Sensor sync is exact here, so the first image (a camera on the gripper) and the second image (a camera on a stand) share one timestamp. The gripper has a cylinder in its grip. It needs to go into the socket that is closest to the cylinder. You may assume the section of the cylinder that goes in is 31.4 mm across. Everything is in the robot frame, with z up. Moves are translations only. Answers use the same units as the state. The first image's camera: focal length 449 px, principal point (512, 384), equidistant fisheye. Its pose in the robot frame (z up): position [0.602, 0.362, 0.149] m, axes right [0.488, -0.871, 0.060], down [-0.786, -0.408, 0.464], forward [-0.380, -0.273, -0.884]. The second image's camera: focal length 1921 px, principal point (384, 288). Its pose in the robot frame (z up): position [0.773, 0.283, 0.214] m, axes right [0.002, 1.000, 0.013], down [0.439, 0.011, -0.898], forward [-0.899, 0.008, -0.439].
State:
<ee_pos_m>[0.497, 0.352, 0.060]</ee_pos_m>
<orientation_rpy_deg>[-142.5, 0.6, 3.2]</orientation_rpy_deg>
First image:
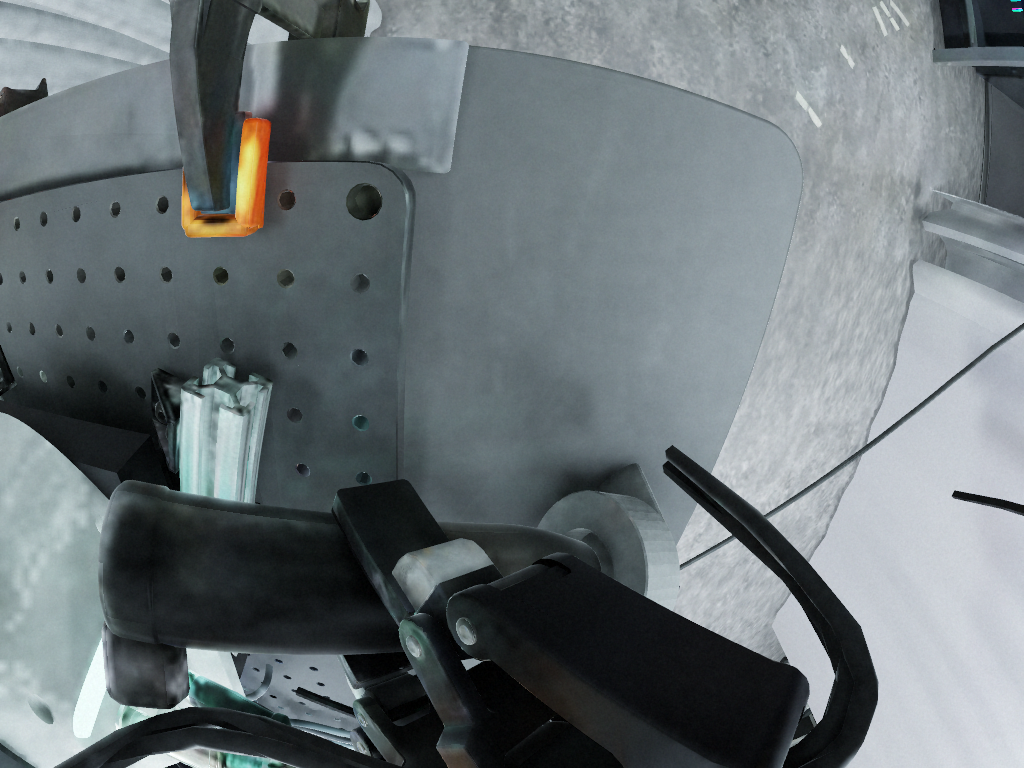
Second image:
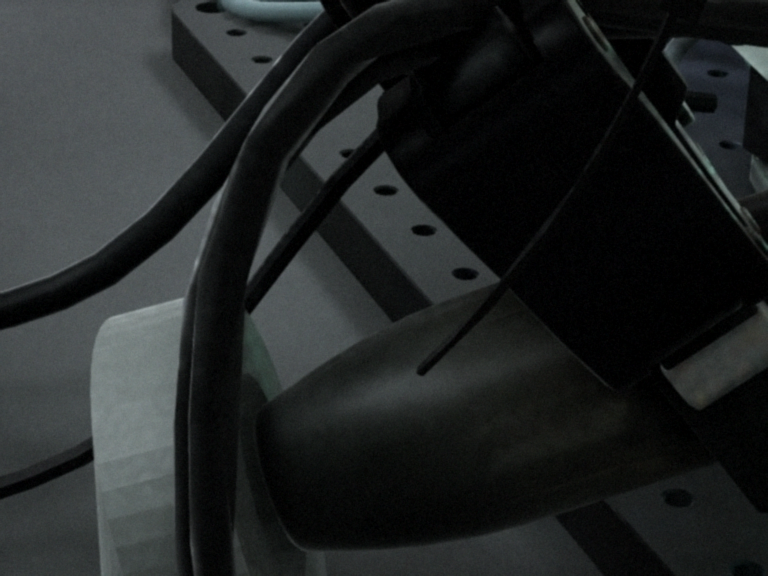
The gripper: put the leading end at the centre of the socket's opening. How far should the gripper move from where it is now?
[-0.002, -0.001, -0.001]
